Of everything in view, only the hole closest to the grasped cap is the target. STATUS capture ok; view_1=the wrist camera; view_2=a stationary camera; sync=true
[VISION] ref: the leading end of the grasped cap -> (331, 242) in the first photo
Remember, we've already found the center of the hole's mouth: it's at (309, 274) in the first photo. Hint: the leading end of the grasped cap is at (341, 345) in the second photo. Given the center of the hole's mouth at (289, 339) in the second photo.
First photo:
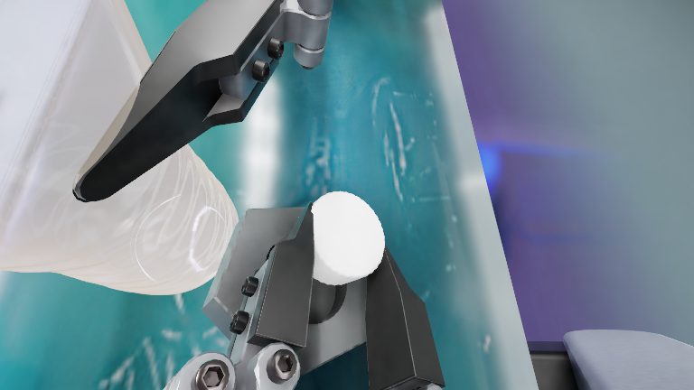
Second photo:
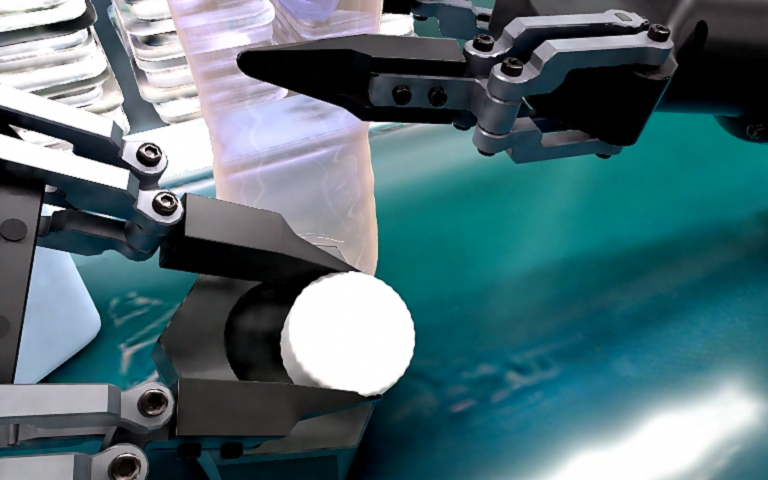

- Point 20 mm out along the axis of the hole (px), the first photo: (335, 255)
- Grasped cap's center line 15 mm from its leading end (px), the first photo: (350, 231)
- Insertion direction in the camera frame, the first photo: [-0.58, 0.52, 0.62]
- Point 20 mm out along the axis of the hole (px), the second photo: (310, 319)
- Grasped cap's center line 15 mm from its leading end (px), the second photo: (354, 330)
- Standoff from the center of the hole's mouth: 8.4 mm
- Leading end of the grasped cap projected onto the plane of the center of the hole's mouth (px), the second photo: (331, 353)
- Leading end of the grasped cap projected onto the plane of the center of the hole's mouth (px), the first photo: (321, 249)

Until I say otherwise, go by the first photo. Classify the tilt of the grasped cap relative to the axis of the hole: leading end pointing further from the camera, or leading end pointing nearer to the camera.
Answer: Further

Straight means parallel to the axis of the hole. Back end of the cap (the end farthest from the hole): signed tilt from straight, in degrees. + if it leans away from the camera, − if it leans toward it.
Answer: -7°

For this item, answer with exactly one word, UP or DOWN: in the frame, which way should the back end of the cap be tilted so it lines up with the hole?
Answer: UP

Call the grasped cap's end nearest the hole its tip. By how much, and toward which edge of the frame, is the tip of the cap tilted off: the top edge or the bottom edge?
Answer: 4° toward the top edge

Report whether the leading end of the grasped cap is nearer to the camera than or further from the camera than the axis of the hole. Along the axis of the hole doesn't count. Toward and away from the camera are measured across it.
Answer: Further

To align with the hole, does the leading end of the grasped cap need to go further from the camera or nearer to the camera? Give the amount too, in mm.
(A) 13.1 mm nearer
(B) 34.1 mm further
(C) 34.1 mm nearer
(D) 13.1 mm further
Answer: A

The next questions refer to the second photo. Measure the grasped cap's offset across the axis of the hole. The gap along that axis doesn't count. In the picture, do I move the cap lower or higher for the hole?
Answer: Move it higher in the picture.

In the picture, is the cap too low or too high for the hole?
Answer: It's too low in the picture.
